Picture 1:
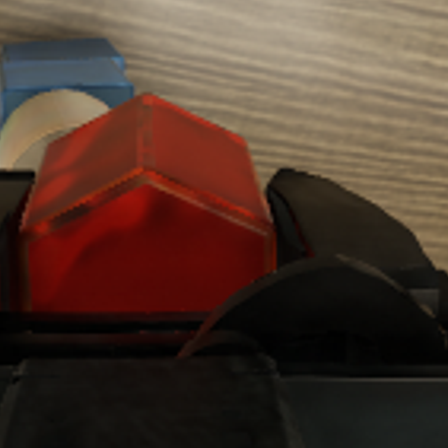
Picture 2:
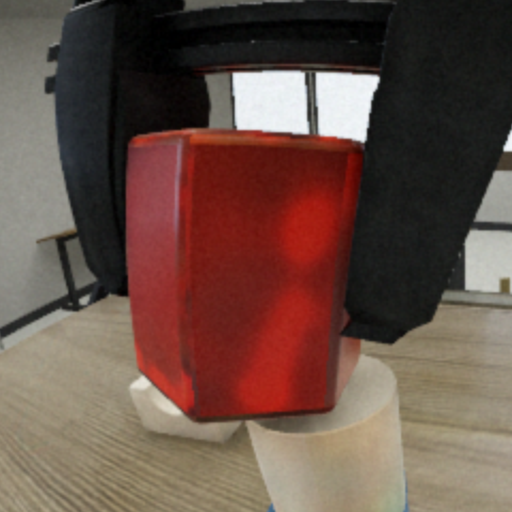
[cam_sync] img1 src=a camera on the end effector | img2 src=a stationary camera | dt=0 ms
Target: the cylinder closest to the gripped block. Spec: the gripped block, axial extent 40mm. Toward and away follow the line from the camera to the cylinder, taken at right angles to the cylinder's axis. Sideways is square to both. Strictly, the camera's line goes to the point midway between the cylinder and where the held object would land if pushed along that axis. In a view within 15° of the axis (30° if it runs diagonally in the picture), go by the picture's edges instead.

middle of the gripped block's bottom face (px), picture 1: (146, 193)
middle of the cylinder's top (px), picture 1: (79, 198)
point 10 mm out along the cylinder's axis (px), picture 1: (86, 217)
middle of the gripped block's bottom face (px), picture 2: (250, 368)
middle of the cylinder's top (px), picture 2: (317, 385)
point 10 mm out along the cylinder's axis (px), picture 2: (309, 335)
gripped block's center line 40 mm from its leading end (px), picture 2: (260, 137)
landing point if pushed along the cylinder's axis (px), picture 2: (255, 388)
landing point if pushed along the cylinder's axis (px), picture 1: (141, 185)
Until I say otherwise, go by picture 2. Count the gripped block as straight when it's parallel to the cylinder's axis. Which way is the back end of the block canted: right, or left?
It's canted right.
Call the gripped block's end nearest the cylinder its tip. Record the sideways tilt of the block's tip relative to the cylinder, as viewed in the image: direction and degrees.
Left, 11°
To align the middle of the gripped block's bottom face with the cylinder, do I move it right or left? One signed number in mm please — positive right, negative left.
11.4
